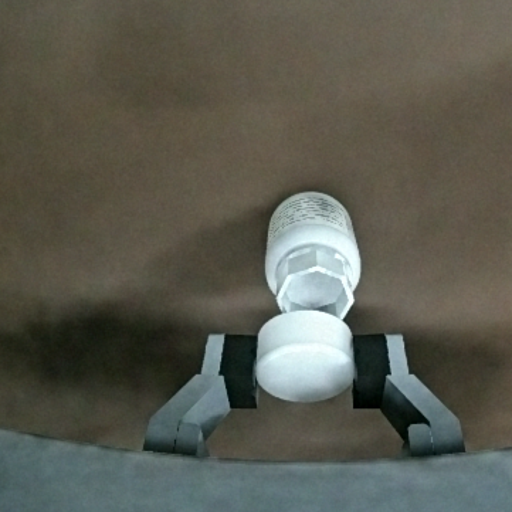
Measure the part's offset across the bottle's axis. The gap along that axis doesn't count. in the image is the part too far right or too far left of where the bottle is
too far left
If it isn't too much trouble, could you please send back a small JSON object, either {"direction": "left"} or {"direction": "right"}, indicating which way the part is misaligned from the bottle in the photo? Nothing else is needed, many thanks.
{"direction": "left"}
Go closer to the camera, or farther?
Closer.
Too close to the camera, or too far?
Too far.
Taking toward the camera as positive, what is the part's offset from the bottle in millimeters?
-11 mm
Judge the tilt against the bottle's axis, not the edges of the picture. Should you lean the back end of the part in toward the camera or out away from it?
toward
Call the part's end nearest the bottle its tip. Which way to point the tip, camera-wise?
Away from the camera.
